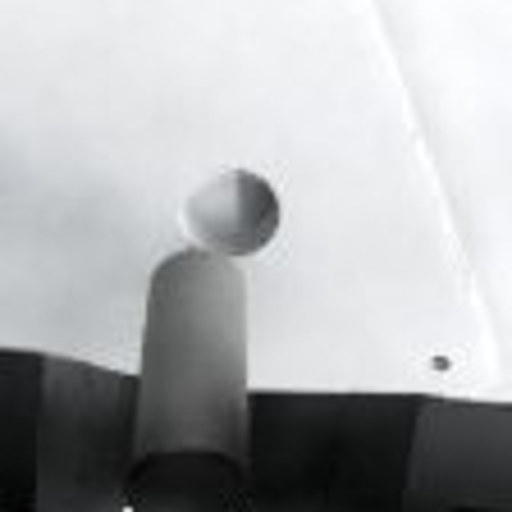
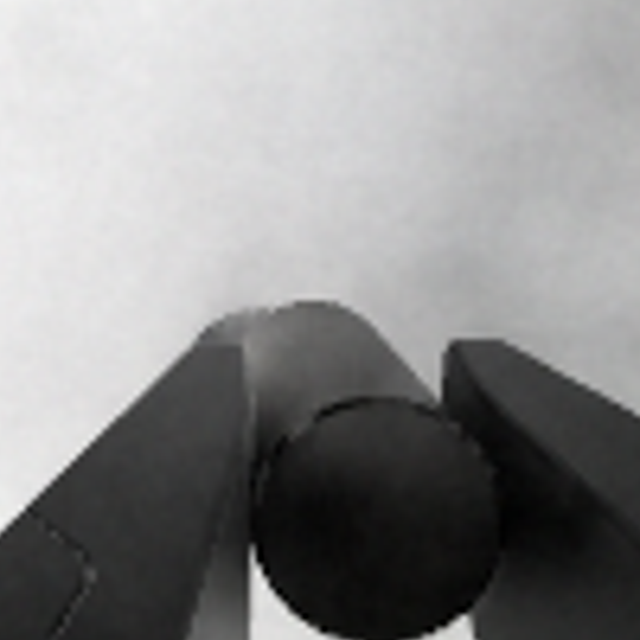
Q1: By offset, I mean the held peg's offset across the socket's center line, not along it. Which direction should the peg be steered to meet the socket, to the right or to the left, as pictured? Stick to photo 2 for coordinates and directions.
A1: It should be steered to the left.
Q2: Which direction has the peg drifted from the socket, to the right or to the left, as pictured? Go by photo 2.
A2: It has drifted to the right.
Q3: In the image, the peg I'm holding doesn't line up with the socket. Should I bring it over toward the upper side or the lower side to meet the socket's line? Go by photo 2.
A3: lower
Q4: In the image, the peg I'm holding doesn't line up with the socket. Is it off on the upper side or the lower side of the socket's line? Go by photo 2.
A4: upper
